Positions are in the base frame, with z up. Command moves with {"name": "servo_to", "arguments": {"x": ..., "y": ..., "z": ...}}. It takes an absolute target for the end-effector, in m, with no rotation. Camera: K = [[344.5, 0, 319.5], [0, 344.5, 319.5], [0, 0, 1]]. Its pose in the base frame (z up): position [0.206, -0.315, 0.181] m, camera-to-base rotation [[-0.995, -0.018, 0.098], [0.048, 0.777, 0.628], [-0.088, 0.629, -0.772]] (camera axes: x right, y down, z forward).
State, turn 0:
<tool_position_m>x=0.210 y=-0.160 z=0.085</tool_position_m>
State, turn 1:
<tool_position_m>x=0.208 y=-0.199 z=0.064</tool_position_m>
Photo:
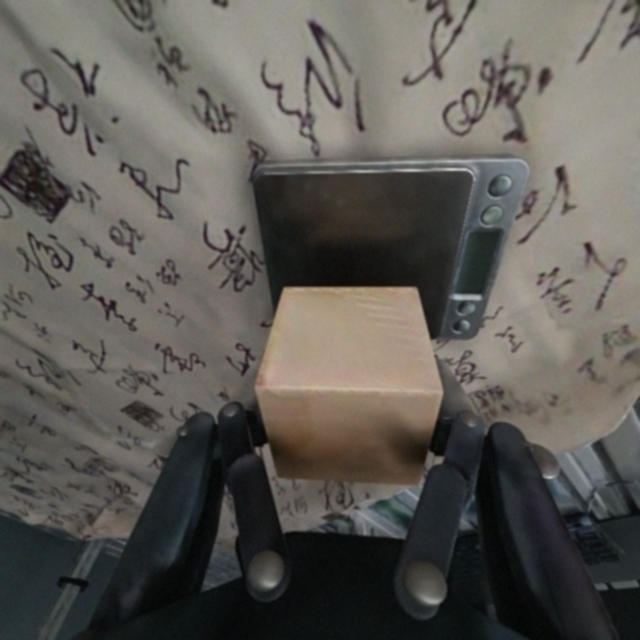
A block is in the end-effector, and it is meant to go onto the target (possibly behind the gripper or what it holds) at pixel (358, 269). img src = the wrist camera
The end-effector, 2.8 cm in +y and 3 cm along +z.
{"name": "servo_to", "arguments": {"x": 0.208, "y": -0.171, "z": 0.094}}
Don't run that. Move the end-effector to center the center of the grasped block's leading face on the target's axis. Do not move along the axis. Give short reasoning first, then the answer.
Now at x=0.208 y=-0.199 z=0.064
Move by x=-0.004 y=-0.020 z=0.000
x: 0.208 - 0.004 = 0.204
y: -0.199 - 0.020 = -0.219
z: 0.064 + 0.000 = 0.064
Final answer: {"name": "servo_to", "arguments": {"x": 0.204, "y": -0.219, "z": 0.064}}
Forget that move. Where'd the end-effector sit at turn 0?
x=0.210 y=-0.160 z=0.085
